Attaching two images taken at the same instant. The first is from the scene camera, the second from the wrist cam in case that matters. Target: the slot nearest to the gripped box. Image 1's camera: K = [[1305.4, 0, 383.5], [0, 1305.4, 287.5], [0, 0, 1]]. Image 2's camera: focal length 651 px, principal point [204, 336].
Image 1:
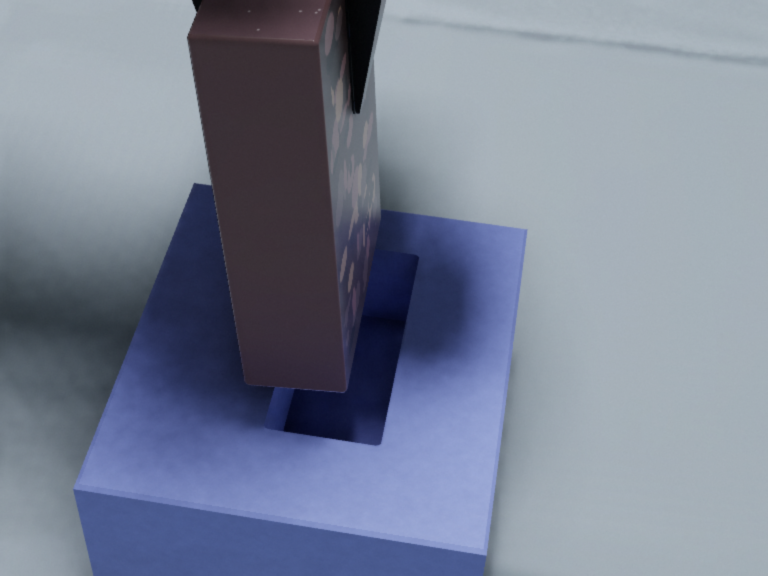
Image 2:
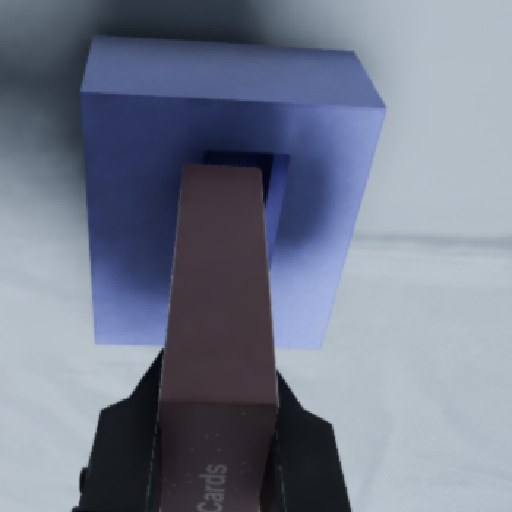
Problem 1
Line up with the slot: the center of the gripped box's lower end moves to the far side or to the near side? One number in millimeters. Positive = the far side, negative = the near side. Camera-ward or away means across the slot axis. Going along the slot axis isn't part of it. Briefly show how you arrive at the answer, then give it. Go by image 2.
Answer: Image 2: leading end at [216, 245], slot at [236, 235]
Image 1: leading end at [316, 297], slot at [346, 336]
Let g be the gap along the axis, d the offset away from image 2's camera, and s the offset to the right in image 2
s ≈ -6.7 mm
In image 2 it looks 2.2 mm out along the axis: 0.57 g + 0.82 d + 0.02 s = 2.2
In image 1 it looks 8.7 mm out along the axis: 0.66 g - 0.75 d + 0.03 s = 8.7
Solving: g = 9.3 mm, d = -3.6 mm
So: 3.6
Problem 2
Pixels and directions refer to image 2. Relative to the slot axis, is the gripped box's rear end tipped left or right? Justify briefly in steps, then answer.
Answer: Leading end at [216, 245]
50 mm back along its center line: [214, 358]
If it were straight, that would be at [228, 359]
The difference has a component of 13.5 px left
At about 3.93 px/mm, that's 13.5 / 3.93 = 3.4 mm
Its rear end leans asin(3.4 / 50) = 4° that way, so its leading end points right
So: left
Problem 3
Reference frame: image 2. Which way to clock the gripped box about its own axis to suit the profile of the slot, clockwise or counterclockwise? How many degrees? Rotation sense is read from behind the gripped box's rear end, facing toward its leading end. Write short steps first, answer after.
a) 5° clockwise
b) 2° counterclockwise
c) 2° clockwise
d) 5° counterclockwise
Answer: Across its leading end, its midline runs from [181, 243] to [252, 247]
Matched to the slot, that would run from [181, 242] to [252, 247]
So it's rolled about 2° counterclockwise
So: c
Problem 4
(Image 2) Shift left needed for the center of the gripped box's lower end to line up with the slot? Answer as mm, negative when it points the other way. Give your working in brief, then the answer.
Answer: Leading end at [216, 245], slot at [236, 235]
Gap along the axis ≈ 9.3 mm
Pushed straight in, it lands at [215, 228]
Its miss has a component of 20.9 px left
Scale that way ≈ 3.11 px/mm
Offset = 20.9 / 3.11 = 6.7 mm
So: -6.7
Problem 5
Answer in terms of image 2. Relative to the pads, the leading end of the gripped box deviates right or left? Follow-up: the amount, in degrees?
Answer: 0°
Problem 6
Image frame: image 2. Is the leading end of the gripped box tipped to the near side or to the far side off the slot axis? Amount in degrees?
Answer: far side, 1°
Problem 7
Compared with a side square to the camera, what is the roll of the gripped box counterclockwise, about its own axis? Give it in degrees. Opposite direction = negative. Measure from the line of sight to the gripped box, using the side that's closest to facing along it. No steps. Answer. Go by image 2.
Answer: -2
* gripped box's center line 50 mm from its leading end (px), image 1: [299, 122]
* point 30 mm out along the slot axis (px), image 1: [348, 243]
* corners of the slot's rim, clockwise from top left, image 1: [316, 240], [419, 255], [380, 446], [262, 428]
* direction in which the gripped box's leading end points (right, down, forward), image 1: [0.03, 0.70, 0.72]
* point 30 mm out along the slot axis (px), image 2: [245, 294]
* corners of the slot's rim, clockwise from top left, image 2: [204, 149], [290, 153], [263, 304], [192, 302]
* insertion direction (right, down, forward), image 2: [-0.04, -0.69, 0.73]
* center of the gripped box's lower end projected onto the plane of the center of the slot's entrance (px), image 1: [316, 324]
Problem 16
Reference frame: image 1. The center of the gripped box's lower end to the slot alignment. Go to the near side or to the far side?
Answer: near side
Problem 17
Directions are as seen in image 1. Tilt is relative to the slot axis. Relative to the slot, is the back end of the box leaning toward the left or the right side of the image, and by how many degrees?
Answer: Toward the left side, 4 degrees
